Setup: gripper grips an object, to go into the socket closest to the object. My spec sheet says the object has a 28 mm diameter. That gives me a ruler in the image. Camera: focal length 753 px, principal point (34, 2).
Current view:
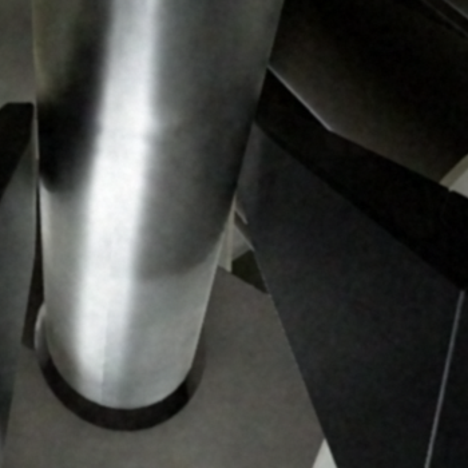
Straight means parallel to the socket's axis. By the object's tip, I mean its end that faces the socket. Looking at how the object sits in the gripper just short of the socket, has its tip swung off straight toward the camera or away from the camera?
Its tip has swung 3° toward the camera.
